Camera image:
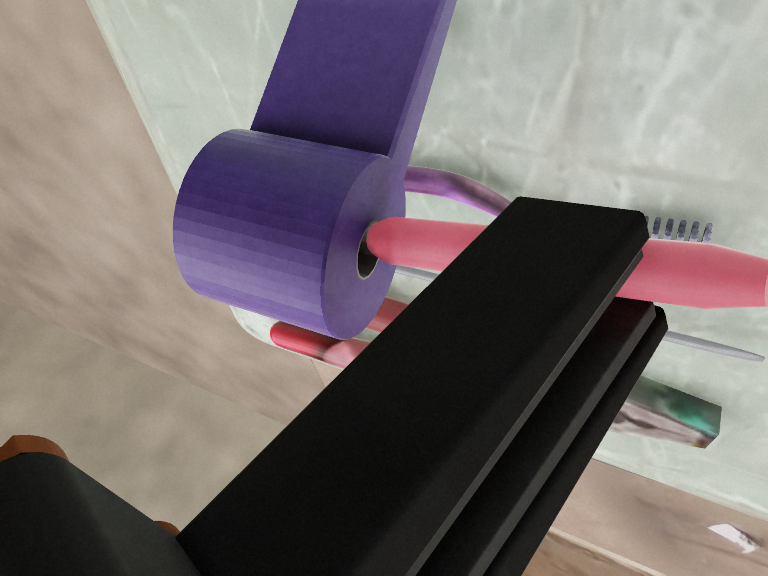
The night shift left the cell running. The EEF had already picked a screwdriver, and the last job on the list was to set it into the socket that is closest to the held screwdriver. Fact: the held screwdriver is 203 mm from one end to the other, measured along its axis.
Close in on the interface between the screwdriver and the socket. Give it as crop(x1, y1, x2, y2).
crop(310, 170, 480, 340)
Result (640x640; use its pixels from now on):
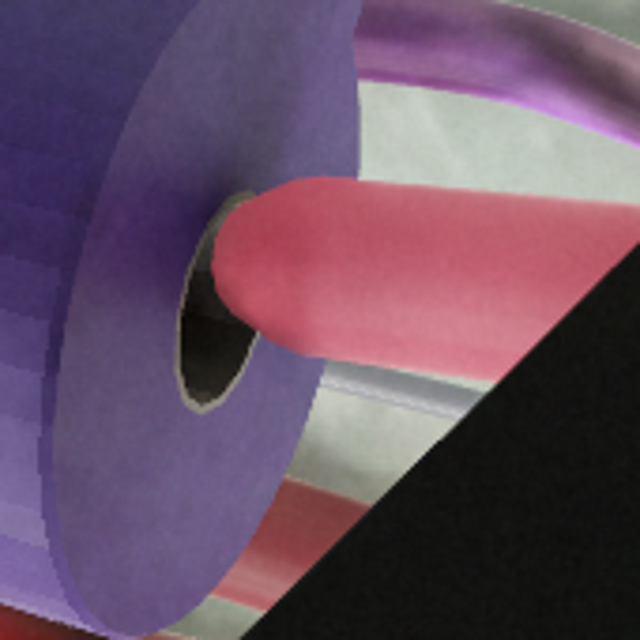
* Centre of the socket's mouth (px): [225, 302]
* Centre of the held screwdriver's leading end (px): [255, 258]
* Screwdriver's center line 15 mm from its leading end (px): [457, 285]
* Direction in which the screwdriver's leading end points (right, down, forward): [-0.71, -0.15, 0.68]
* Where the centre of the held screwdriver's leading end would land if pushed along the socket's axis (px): [232, 253]
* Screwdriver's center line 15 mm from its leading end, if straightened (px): [503, 318]

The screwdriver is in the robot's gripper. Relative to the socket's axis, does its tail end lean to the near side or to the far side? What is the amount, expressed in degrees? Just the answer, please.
Near side, 23 degrees

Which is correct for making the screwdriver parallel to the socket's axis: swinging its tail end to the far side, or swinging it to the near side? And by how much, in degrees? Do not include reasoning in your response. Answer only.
Far side, 23 degrees

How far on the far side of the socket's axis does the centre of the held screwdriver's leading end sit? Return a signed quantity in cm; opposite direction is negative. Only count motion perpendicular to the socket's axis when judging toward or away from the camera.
-0.07

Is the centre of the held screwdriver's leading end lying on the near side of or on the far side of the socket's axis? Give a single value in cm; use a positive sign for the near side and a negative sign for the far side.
0.07

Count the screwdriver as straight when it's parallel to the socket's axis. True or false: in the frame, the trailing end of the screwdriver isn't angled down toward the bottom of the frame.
True

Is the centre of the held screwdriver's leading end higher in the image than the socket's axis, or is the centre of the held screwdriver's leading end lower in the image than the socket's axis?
Higher
